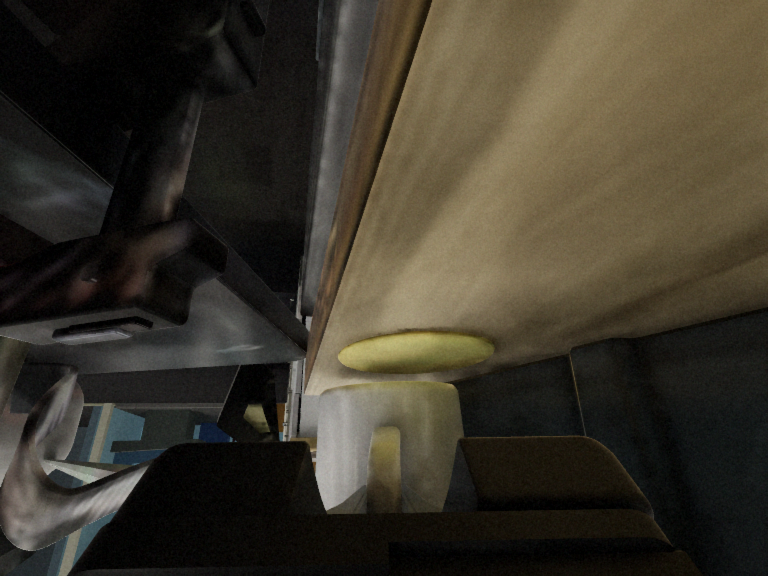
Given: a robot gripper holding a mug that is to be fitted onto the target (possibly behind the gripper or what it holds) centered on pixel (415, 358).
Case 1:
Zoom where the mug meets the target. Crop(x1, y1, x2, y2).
crop(150, 206, 520, 576)
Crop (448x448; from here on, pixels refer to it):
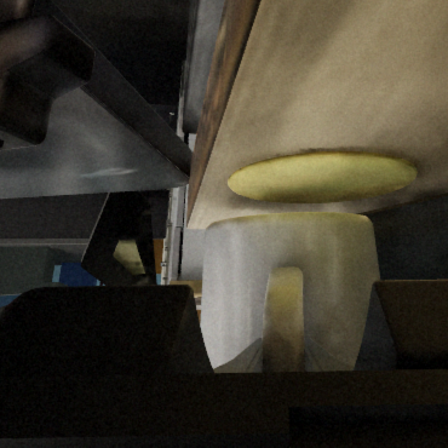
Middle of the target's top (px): (321, 184)
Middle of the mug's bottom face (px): (288, 221)
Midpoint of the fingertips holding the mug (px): (281, 349)
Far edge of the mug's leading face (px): (291, 228)
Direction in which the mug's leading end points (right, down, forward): [-0.04, -0.93, 0.36]
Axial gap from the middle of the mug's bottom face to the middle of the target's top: 8.3 mm
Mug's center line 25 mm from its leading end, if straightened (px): (291, 281)
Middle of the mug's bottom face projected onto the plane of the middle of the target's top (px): (287, 202)

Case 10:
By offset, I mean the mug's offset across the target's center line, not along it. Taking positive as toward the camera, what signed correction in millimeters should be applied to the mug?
+30.9 mm

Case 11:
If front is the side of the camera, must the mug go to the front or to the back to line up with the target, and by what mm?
To the front, 30.9 mm.

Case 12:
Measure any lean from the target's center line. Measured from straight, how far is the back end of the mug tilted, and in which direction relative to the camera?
4°, away from the camera

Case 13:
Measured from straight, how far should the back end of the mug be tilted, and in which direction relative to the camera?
4°, toward the camera
